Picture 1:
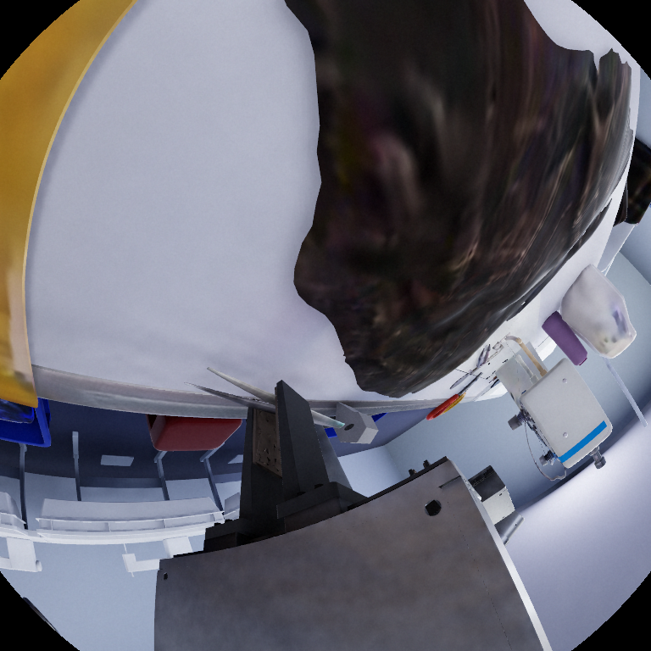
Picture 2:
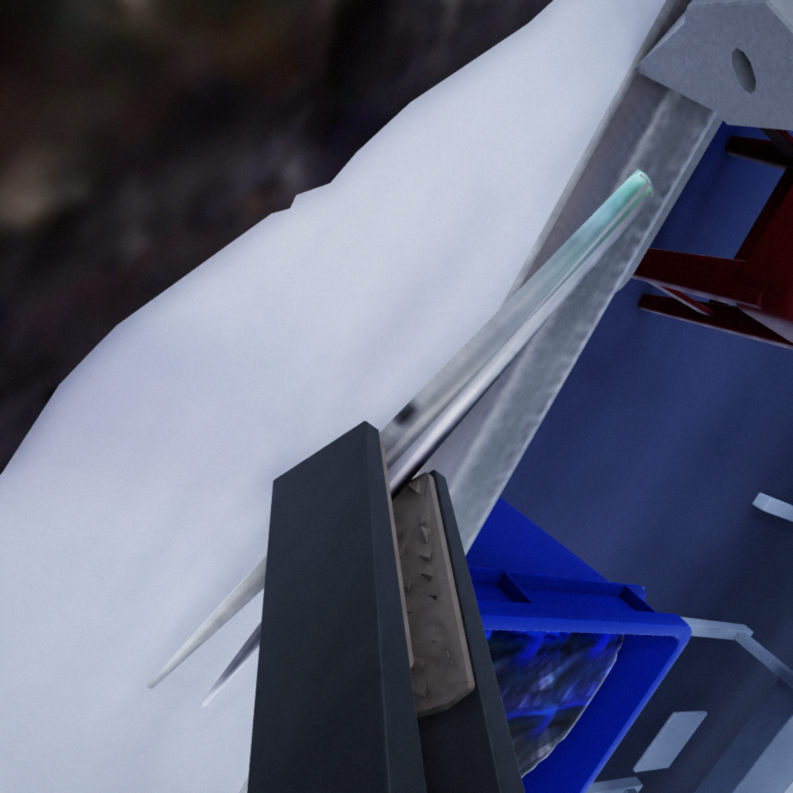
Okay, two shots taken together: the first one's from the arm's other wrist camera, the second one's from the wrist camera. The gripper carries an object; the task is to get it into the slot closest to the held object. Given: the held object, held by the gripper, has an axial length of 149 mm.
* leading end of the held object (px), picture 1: [341, 426]
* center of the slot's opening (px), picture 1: [349, 427]
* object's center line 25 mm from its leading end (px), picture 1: [327, 422]
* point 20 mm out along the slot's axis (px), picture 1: [341, 425]
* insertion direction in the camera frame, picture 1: [0.42, 0.40, 0.81]
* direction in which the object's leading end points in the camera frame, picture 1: [0.48, 0.43, 0.77]
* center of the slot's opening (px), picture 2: [743, 71]
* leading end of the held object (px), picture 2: [648, 179]
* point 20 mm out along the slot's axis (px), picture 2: [677, 147]
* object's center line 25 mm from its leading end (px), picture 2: [559, 276]
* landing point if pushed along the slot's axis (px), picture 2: [755, 57]
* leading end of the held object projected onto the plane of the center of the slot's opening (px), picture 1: [353, 428]

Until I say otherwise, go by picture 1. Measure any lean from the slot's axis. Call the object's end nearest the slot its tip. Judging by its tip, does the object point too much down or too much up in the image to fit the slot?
down

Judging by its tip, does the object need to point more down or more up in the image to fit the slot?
up

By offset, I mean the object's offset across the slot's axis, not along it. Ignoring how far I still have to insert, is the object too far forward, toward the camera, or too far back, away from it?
It's too far forward.

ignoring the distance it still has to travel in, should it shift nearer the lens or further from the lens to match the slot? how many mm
further from the lens, 5 mm

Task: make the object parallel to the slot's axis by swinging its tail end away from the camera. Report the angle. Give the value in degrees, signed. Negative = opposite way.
-4

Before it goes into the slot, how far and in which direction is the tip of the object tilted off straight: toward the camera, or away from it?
4° toward the camera

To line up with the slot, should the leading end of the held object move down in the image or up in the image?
up

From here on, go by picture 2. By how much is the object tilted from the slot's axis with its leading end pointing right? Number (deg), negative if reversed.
1
